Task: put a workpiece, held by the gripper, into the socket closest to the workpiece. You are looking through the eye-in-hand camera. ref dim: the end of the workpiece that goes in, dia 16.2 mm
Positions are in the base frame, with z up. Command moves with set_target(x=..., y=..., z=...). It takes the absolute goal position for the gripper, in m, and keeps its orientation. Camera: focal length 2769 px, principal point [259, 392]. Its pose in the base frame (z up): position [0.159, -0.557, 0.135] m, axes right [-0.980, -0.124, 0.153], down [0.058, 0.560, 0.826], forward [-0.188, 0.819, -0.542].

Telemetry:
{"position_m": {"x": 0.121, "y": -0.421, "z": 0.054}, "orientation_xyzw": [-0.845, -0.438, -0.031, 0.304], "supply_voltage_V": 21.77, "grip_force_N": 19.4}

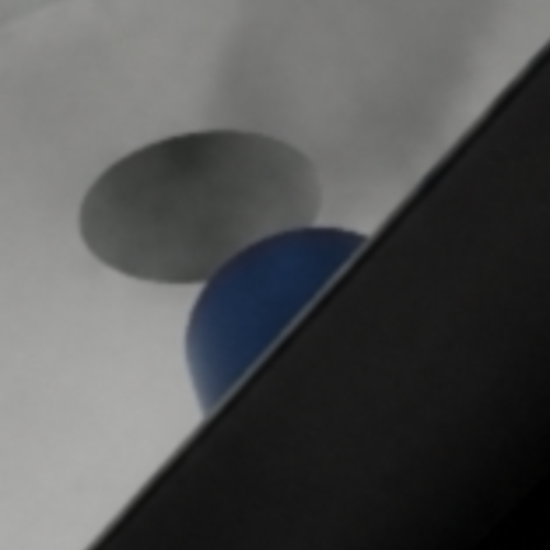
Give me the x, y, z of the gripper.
{"x": 0.121, "y": -0.421, "z": 0.054}

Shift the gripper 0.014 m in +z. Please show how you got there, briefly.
Now at {"x": 0.121, "y": -0.421, "z": 0.054}
Move by {"x": 0.000, "y": 0.000, "z": 0.014}
x: 0.121 + 0.000 = 0.121
y: -0.421 + 0.000 = -0.421
z: 0.054 + 0.014 = 0.068
So: set_target(x=0.121, y=-0.421, z=0.068)

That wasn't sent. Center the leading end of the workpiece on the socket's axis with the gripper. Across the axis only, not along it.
set_target(x=0.126, y=-0.418, z=0.054)
